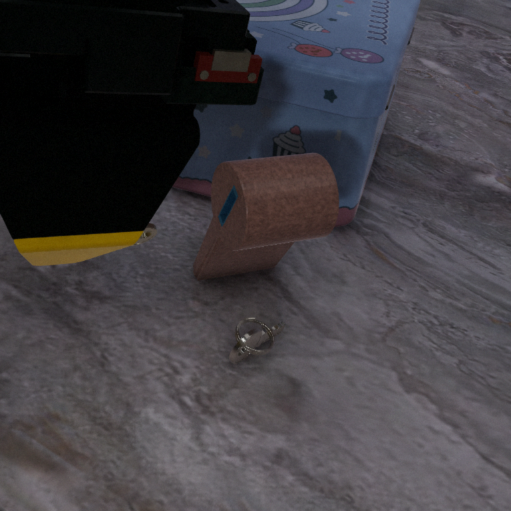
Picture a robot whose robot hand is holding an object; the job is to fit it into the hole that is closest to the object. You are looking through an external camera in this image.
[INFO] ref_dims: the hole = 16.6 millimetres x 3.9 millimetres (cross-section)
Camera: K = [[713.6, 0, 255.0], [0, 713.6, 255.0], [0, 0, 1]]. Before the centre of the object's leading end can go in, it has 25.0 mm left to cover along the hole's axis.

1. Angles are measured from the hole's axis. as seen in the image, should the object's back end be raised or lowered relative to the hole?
it should be raised.

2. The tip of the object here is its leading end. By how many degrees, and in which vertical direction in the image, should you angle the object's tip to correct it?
7.8° down

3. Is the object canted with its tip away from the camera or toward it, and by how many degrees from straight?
Tip toward the camera, 13.2°

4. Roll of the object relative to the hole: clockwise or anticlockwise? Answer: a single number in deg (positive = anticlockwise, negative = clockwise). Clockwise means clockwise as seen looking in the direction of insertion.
-6.5

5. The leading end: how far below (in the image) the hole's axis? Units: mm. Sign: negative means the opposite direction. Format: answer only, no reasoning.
4.4

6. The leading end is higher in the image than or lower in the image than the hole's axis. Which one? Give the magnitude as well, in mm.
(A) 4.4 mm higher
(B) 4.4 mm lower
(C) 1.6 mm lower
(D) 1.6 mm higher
B

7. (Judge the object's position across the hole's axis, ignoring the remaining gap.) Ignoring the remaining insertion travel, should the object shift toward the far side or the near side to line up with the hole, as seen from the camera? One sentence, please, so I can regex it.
It should shift toward the near side.

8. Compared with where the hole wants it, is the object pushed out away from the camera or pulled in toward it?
Pushed out
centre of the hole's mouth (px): [227, 206]
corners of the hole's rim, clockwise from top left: [232, 188], [236, 198], [223, 223], [219, 214]
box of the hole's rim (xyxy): [219, 188, 236, 223]
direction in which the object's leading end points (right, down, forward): [0.94, -0.27, 0.18]
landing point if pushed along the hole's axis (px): [225, 219]
